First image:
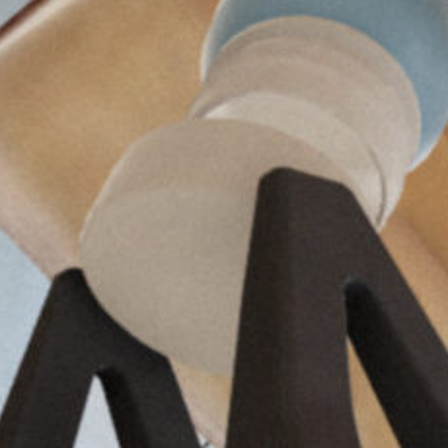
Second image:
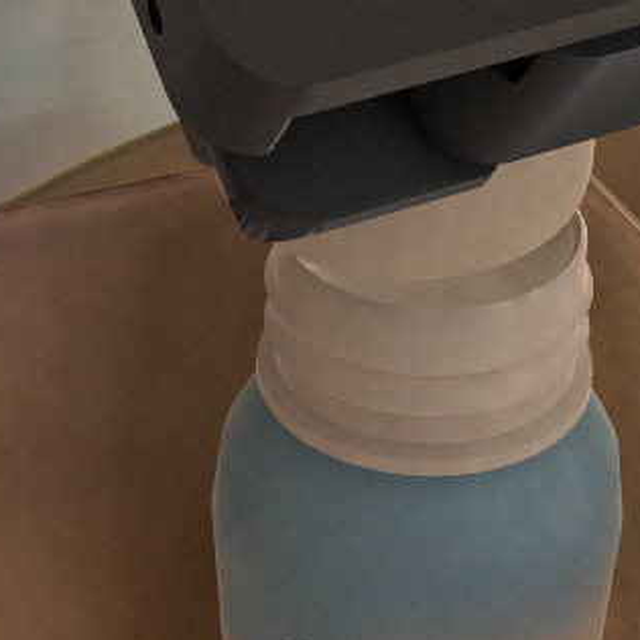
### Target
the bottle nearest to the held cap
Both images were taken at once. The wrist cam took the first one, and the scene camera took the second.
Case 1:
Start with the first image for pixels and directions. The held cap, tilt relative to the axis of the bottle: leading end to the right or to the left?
Left
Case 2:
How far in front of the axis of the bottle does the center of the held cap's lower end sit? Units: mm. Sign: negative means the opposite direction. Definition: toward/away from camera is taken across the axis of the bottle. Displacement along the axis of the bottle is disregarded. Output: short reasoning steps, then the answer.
The first image: leading end at (241, 225), bottle at (279, 185)
The second image: leading end at (402, 155), bottle at (432, 223)
Let g be the gap along the axis, d the offset away from the first image's camera, and s the offset to the right in the first image
s ≈ -2.7 mm
In the first image it looks 7.6 mm out along the axis: 0.63 g + 0.78 d + 0.01 s = 7.6
In the second image it looks 7.1 mm out along the axis: 0.84 g - 0.47 d - 0.28 s = 7.1
Solving: g = 9.0 mm, d = 2.5 mm
Answer: -2.5
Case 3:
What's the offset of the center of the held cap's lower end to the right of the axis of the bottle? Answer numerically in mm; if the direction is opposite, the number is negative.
-2.7
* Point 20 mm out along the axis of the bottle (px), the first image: (241, 269)
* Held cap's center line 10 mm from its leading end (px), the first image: (222, 274)
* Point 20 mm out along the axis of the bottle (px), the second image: (440, 64)
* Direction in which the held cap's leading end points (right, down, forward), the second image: [-0.08, 0.71, 0.70]
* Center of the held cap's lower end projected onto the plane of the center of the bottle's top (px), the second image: (399, 225)
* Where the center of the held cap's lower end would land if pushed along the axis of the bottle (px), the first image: (258, 190)
